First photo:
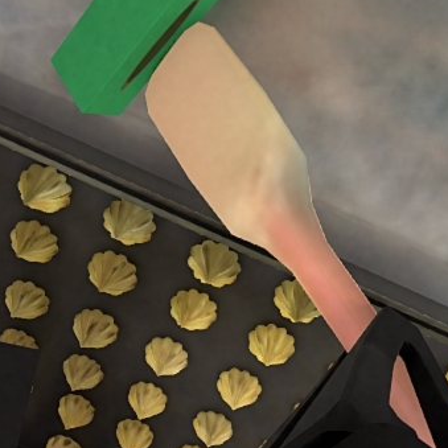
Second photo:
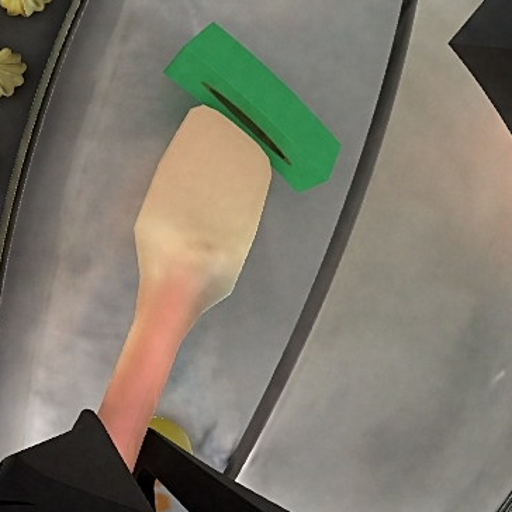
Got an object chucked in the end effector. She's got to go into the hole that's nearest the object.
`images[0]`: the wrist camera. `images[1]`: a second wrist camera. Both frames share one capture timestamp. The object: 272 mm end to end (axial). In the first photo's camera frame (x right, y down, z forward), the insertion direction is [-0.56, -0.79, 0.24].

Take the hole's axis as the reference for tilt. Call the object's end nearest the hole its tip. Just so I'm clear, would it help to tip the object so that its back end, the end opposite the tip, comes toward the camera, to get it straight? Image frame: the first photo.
No

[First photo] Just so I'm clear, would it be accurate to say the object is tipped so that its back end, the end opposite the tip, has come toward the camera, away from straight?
Yes

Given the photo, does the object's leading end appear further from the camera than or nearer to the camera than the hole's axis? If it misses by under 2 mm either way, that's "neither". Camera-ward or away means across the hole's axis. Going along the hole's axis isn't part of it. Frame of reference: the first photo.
further

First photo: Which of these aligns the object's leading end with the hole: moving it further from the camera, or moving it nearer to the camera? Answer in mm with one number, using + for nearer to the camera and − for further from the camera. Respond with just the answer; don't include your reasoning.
4
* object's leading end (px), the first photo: (167,54)
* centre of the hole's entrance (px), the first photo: (160,43)
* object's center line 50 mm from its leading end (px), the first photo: (223,133)
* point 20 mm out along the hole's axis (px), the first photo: (183,77)
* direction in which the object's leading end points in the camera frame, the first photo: [-0.54, -0.74, 0.40]
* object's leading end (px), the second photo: (238,128)
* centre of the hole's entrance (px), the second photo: (248,123)
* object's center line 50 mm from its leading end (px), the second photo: (211,195)
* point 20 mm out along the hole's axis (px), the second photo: (233,146)
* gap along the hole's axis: 4 mm
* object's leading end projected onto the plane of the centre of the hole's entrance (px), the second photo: (241,124)
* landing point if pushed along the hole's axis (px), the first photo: (163,48)
